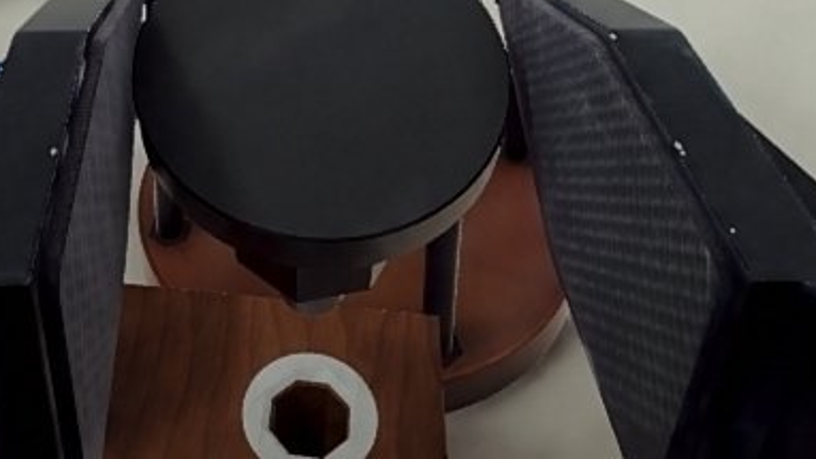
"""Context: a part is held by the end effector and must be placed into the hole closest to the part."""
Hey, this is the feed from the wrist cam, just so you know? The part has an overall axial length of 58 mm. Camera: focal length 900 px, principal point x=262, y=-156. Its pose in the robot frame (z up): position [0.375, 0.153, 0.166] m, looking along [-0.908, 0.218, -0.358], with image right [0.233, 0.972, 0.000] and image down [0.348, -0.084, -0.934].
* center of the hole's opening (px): x=309, y=413
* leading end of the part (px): x=311, y=291
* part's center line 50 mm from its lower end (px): x=318, y=99
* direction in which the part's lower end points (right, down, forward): [0.02, 0.76, 0.65]
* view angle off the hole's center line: 37°
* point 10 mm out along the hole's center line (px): x=311, y=364
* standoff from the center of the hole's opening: 17 mm
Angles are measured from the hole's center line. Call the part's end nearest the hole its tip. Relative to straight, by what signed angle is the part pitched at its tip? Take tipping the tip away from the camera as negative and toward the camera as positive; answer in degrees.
-20°
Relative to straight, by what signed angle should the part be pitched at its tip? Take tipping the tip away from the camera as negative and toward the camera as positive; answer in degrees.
+20°
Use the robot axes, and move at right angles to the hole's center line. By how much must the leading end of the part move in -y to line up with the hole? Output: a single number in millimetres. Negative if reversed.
+2
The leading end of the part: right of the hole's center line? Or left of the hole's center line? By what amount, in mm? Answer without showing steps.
0 mm
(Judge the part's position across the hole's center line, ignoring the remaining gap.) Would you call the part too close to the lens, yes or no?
No
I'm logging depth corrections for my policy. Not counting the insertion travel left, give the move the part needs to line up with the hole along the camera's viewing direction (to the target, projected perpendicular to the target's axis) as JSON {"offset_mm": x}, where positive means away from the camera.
{"offset_mm": -6}
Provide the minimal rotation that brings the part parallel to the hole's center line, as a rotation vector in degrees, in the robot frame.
[-6, -19, 0]
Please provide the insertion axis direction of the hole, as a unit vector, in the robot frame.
[0.00, 0.00, -1.00]
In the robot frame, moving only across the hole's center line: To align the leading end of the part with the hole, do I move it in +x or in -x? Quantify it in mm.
+x, 6 mm
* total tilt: 20°
